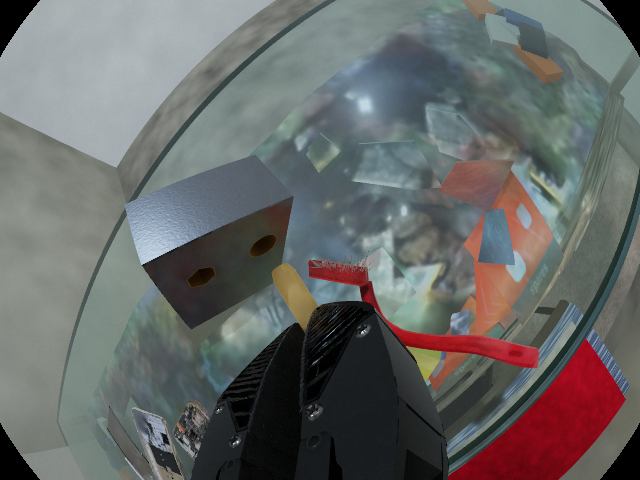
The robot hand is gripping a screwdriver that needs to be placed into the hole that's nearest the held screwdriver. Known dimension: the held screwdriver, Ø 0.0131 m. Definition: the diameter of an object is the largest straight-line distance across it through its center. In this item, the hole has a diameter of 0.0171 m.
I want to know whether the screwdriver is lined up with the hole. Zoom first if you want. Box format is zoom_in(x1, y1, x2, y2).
zoom_in(230, 220, 340, 330)
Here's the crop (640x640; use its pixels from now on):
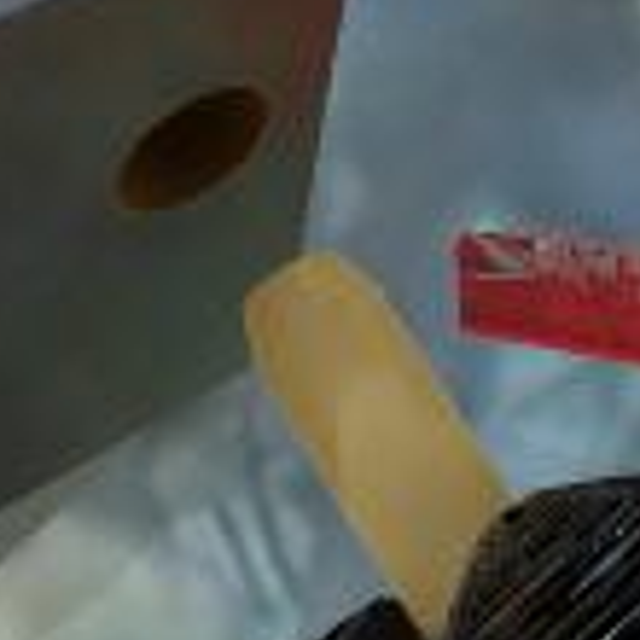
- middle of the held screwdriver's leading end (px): (290, 282)
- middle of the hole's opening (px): (194, 151)
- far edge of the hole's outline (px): (218, 183)
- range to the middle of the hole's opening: 14.2 cm
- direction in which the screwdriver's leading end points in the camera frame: [-0.54, -0.78, 0.32]
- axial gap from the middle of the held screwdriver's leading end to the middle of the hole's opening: 16.7 mm
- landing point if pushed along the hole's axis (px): (192, 151)
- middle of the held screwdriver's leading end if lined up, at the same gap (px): (292, 282)
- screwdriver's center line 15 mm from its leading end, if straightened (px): (388, 409)

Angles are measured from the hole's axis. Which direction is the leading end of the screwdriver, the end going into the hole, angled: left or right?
right

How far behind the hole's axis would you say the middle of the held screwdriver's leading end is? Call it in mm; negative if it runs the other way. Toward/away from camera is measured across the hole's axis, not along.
-0.2

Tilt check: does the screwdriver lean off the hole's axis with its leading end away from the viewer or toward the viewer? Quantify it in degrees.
toward, 3°

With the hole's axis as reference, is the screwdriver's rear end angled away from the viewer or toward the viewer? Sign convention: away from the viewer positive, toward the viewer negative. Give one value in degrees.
3
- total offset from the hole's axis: 0.3 mm
